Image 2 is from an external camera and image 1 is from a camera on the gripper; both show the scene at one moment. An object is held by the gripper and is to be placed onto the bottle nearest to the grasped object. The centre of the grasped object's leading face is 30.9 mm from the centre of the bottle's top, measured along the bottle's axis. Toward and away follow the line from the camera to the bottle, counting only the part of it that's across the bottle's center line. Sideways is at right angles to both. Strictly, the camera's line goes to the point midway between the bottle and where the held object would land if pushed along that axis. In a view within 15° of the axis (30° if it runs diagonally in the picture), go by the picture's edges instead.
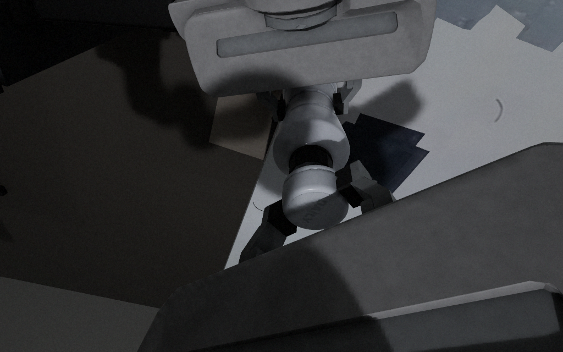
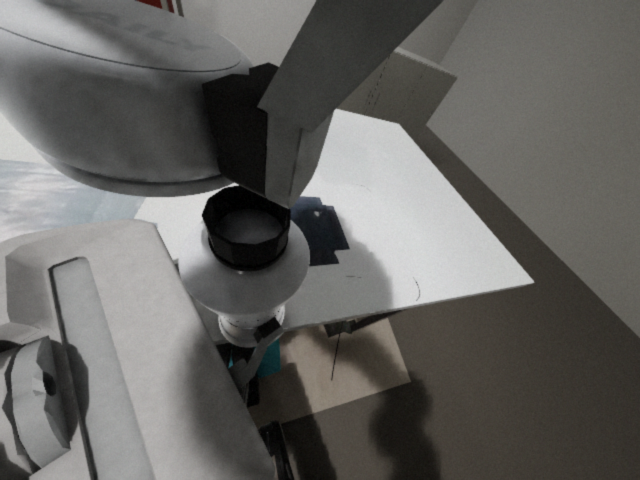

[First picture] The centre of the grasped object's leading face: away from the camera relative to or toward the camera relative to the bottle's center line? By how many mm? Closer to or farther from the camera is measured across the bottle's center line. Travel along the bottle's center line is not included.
Toward, 17.8 mm

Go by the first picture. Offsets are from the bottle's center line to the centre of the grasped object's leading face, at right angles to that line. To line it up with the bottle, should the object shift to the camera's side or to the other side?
the other side

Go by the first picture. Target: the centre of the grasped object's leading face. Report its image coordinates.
(314, 189)

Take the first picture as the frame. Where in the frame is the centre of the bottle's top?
(310, 177)

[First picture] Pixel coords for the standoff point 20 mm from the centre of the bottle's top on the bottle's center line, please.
(311, 196)

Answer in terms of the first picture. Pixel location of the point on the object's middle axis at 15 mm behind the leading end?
(315, 206)

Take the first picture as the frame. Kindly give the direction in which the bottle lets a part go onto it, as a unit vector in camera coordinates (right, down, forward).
[0.07, -0.66, 0.75]

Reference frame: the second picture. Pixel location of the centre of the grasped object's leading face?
(171, 139)

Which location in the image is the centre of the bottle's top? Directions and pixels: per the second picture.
(250, 212)

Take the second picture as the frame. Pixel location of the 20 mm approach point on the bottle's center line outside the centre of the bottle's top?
(248, 171)

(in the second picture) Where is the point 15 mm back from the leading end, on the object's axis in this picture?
(143, 56)

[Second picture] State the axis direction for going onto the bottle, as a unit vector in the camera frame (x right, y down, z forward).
[-0.27, 0.56, 0.78]

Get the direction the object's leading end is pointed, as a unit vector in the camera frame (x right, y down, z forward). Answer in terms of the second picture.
[-0.28, 0.57, 0.78]

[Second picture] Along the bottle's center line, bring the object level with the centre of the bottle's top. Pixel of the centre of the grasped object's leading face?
(200, 221)

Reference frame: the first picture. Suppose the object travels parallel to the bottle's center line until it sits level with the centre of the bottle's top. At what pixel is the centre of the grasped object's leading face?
(313, 159)

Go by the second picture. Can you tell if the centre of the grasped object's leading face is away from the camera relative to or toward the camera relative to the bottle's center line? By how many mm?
Toward, 2.4 mm

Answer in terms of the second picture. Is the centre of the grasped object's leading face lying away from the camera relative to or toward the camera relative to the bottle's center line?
Toward

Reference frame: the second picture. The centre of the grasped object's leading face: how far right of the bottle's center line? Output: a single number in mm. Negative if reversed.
-17.8

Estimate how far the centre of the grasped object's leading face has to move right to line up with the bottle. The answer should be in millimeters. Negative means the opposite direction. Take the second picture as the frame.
17.8
